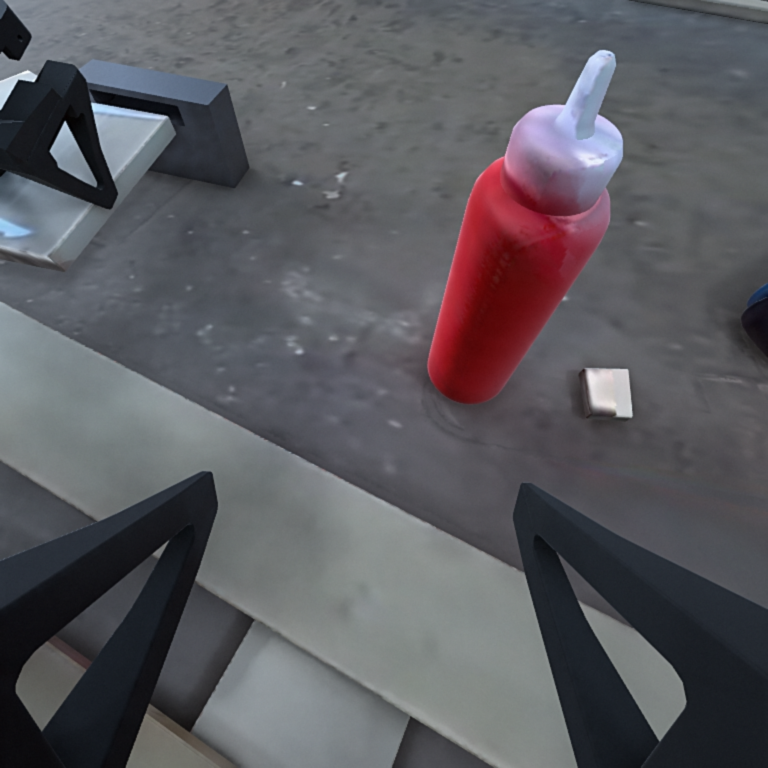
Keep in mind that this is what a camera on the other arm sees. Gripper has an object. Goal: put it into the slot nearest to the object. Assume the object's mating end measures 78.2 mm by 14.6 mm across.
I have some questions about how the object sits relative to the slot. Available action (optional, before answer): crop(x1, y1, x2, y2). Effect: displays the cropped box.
crop(0, 40, 270, 310)
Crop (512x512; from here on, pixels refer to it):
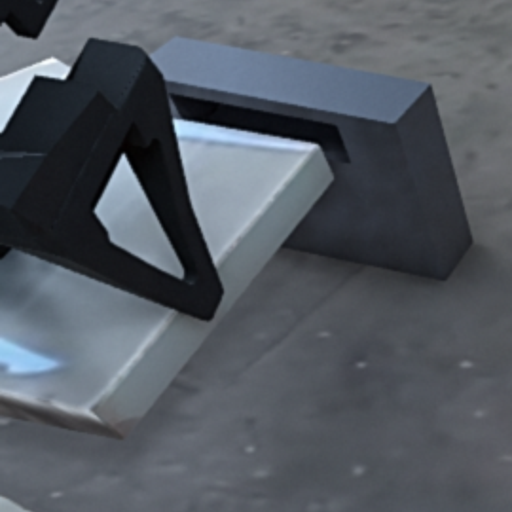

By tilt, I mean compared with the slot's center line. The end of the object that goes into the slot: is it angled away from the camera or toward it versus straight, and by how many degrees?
Toward the camera, 2°

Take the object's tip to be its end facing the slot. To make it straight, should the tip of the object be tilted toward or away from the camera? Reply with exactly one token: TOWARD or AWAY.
AWAY

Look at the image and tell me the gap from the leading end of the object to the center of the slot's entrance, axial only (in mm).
13

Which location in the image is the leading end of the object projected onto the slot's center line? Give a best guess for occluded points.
(243, 144)

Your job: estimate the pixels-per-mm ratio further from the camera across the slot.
1.5

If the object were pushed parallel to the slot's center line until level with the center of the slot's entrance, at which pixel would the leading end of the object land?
(261, 130)

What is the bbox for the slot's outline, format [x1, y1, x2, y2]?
[167, 92, 351, 164]

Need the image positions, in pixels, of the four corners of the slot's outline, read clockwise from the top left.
(167, 92), (336, 125), (351, 164), (189, 132)

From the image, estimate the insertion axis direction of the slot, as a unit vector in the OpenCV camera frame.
[0.25, -0.84, 0.48]

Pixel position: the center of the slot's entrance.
(260, 128)

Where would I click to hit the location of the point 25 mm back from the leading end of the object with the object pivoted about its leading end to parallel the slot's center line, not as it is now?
(210, 176)

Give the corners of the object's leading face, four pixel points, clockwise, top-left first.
(151, 111), (320, 143), (336, 178), (174, 147)

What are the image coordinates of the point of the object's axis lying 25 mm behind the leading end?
(213, 180)

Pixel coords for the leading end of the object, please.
(244, 145)

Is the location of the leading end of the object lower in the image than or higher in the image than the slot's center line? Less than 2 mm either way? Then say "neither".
neither

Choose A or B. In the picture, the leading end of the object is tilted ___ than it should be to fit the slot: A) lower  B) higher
B

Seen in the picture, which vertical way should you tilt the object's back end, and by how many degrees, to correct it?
Up, 3°

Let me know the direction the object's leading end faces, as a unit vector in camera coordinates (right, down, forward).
[0.24, -0.87, 0.42]
